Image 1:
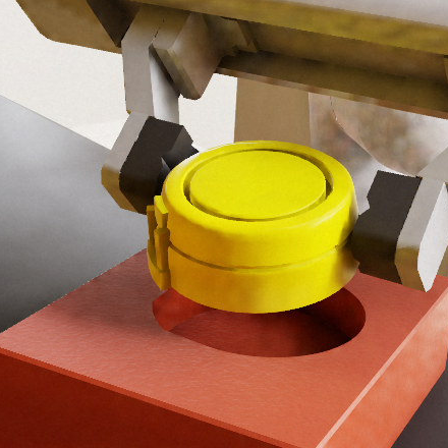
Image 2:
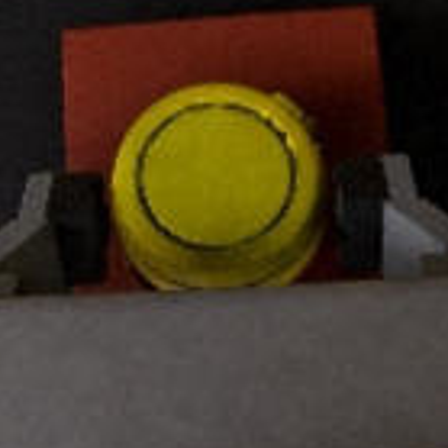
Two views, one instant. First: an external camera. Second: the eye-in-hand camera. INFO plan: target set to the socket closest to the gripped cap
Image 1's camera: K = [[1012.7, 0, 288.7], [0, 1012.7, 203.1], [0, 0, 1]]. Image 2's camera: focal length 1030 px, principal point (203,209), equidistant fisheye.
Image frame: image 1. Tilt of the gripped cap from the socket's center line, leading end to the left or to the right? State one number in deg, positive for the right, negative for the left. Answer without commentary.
5
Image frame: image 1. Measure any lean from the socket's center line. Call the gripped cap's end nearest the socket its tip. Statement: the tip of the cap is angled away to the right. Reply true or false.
true
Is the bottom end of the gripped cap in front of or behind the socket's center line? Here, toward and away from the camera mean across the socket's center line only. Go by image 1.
behind
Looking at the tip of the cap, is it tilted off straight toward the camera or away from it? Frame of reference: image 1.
Away
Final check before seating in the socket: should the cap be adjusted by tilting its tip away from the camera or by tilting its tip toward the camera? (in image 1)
It should be adjusted by tilting its tip 10° toward the camera.
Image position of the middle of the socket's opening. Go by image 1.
(259,307)
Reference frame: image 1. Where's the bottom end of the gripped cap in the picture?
(254,255)
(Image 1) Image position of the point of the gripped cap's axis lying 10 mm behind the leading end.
(253,216)
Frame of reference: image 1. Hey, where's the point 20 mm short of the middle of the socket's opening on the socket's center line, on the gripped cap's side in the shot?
(265,223)
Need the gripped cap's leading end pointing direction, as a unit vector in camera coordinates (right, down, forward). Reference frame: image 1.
[0.01, 0.86, 0.51]
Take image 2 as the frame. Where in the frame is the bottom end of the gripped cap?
(225,201)
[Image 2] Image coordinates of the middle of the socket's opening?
(217,209)
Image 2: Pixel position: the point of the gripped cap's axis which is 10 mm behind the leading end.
(222,184)
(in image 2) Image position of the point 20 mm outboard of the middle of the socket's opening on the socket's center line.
(213,195)
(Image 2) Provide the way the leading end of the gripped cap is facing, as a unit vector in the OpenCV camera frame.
[0.07, 0.34, 0.94]
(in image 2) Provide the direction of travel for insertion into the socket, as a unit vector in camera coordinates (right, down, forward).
[0.06, 0.15, 0.99]
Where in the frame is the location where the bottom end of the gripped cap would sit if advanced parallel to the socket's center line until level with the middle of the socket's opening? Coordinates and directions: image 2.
(226,210)
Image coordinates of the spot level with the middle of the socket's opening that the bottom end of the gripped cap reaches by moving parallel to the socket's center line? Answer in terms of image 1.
(251,305)
